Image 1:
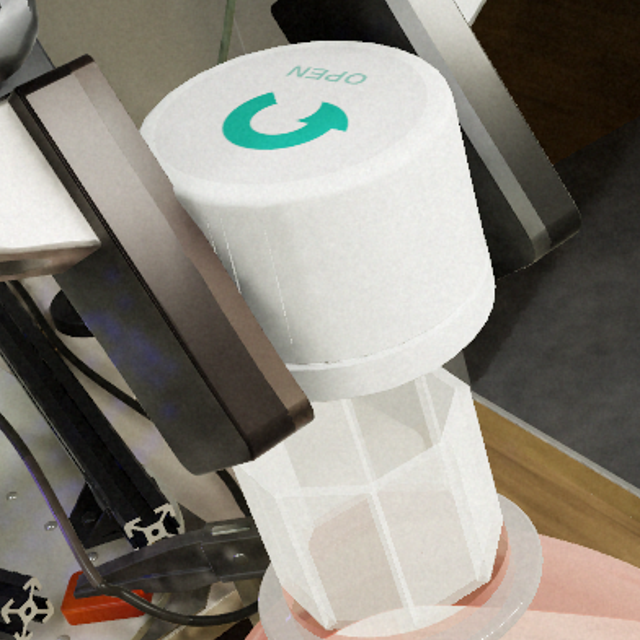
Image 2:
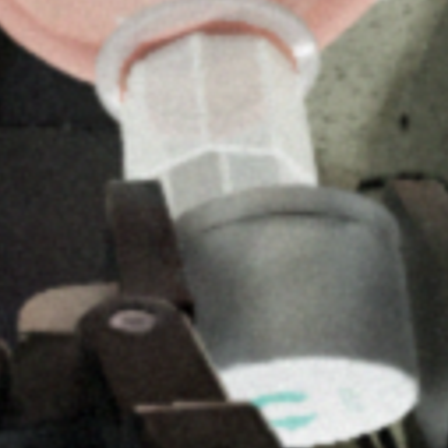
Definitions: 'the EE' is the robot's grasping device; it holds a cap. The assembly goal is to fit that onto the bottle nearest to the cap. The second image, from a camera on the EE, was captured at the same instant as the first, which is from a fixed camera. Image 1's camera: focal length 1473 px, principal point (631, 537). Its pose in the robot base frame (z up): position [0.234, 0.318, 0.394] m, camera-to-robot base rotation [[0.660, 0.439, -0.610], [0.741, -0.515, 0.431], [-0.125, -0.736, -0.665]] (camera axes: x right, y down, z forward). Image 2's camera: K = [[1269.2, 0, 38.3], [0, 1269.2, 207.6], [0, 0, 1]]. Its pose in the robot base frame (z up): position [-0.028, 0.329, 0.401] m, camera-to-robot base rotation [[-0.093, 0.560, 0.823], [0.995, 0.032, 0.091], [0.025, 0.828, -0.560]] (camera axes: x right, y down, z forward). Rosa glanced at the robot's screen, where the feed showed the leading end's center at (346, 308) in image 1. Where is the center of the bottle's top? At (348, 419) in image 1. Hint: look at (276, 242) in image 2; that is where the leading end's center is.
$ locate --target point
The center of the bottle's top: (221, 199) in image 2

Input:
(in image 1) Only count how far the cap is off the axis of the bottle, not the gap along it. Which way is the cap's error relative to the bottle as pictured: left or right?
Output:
Right
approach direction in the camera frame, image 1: [0.12, 0.74, 0.67]
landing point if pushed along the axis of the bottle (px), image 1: (368, 381)
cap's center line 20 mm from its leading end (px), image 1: (299, 139)
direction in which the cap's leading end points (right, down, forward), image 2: [-0.01, -0.86, 0.50]

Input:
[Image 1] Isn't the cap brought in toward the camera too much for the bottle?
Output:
No

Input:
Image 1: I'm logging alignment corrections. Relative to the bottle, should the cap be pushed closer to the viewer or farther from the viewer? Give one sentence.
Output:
It should be pushed closer to the viewer.
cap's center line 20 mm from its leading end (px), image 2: (292, 384)
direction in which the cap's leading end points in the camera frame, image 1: [0.09, 0.70, 0.71]

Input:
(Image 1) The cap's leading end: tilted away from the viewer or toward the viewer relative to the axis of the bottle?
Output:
away

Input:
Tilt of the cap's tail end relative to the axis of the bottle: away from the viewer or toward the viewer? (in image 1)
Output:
toward
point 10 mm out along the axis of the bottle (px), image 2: (229, 261)
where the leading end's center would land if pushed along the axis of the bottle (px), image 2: (267, 183)
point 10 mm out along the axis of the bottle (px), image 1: (324, 342)
